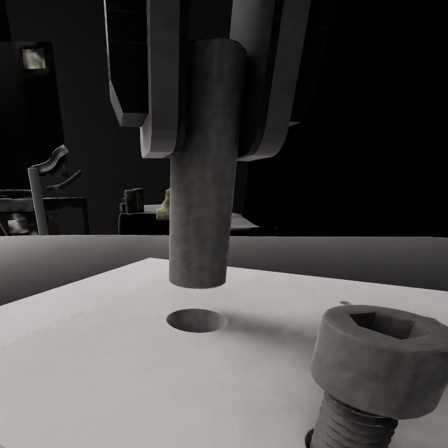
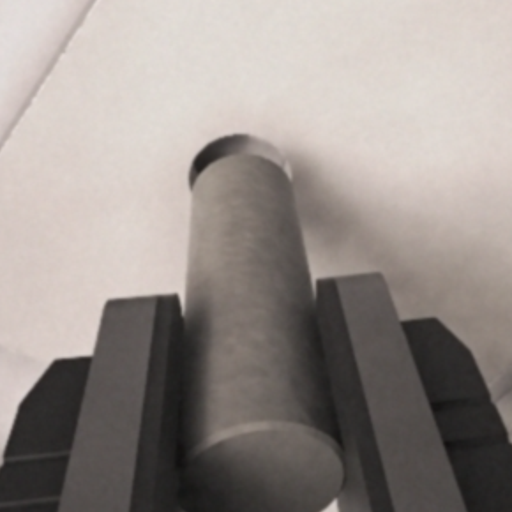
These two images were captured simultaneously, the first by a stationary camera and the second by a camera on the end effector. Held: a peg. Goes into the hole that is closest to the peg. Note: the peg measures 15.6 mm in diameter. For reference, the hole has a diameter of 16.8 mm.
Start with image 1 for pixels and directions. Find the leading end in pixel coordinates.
(196, 281)

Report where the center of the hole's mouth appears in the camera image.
(196, 319)

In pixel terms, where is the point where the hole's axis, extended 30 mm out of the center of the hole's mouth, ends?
(201, 204)

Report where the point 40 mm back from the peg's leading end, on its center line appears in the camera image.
(206, 106)

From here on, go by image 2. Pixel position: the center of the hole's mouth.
(240, 180)

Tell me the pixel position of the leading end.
(243, 197)

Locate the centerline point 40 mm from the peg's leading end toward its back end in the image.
(257, 405)

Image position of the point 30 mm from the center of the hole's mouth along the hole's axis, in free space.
(244, 299)

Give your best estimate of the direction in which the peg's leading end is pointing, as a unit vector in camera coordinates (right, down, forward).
[-0.14, -0.51, 0.85]

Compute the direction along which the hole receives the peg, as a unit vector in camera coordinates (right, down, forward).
[-0.13, -0.53, 0.84]

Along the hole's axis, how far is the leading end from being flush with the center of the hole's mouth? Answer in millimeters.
10 mm

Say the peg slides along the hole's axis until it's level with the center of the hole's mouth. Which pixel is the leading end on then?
(241, 164)

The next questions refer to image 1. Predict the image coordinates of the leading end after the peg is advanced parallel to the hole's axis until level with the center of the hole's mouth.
(195, 315)

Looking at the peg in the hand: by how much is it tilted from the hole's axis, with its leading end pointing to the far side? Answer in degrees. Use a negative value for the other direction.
-1

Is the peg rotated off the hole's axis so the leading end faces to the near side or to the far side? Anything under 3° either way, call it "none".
none

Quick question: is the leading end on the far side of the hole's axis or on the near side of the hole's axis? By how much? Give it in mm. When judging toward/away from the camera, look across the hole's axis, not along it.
Far side, 3 mm

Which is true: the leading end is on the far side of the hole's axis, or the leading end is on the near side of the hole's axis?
Far side
